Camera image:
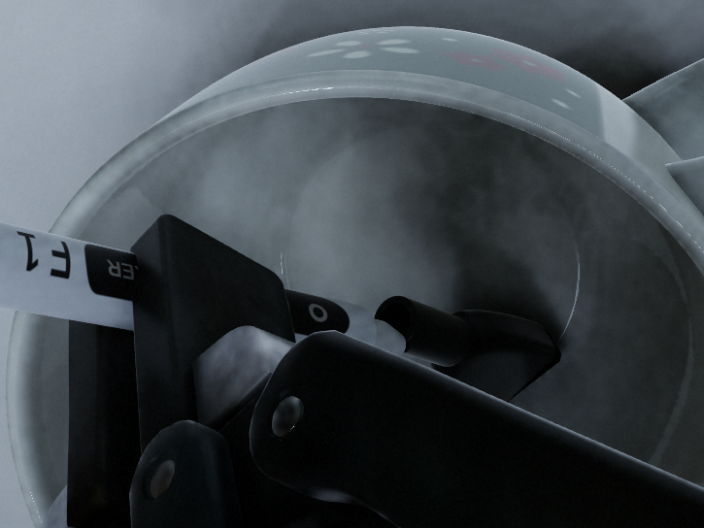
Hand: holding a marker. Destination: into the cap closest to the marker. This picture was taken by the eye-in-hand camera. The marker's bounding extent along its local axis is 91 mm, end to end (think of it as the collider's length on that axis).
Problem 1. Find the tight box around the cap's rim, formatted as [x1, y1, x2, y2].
[378, 302, 410, 341]

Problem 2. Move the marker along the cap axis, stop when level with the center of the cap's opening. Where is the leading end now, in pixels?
(460, 364)

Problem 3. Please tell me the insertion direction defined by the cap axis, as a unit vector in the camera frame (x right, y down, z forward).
[0.67, 0.30, 0.68]

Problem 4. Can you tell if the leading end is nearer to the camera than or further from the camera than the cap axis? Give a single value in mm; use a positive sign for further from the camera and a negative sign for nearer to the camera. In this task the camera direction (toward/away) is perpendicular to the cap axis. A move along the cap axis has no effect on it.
-16.9

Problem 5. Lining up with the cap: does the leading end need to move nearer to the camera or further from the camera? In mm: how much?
Further, 16.9 mm

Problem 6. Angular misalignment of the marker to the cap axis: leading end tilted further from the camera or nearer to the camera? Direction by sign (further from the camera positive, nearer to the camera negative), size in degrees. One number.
1

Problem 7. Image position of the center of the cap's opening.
(394, 321)

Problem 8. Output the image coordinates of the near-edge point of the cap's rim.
(409, 327)

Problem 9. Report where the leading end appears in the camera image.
(410, 347)

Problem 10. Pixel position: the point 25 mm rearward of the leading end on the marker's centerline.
(314, 328)

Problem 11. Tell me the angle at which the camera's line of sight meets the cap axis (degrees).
38 degrees

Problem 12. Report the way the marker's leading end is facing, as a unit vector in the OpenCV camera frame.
[0.68, 0.23, 0.70]

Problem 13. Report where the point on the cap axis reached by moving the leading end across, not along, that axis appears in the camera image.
(343, 304)

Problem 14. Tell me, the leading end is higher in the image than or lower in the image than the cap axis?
Lower

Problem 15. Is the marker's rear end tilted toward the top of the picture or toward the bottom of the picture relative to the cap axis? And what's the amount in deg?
Down, 4 degrees
